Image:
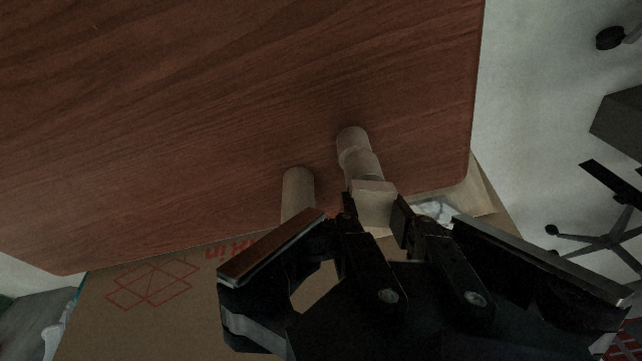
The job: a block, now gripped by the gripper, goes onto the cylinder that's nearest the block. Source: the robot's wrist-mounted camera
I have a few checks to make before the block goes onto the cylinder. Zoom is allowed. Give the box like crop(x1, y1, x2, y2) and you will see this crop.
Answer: crop(300, 160, 410, 270)
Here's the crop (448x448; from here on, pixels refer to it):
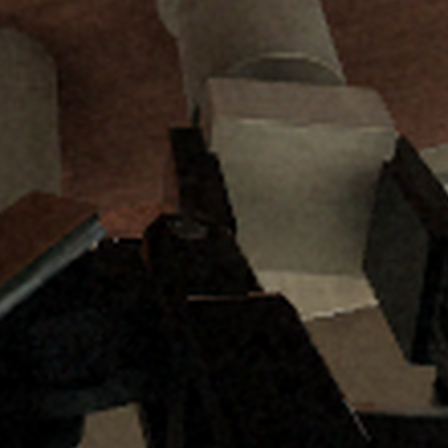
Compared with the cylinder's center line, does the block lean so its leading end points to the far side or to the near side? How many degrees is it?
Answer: Far side, 15°
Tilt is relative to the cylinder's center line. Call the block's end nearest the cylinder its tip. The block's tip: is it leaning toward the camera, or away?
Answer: away
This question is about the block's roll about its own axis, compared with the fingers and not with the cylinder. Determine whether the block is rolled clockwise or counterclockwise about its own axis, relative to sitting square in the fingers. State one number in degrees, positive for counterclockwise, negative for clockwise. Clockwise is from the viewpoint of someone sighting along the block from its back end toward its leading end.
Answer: -2
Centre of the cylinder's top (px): (271, 116)
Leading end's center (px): (279, 155)
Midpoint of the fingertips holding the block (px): (279, 183)
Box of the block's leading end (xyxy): [186, 75, 379, 229]
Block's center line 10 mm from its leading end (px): (287, 186)
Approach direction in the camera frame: [-0.03, -0.67, 0.74]
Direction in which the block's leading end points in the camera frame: [0.03, -0.46, 0.89]
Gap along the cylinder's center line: 7 mm
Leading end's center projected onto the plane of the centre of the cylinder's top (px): (272, 126)
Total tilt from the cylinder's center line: 15°
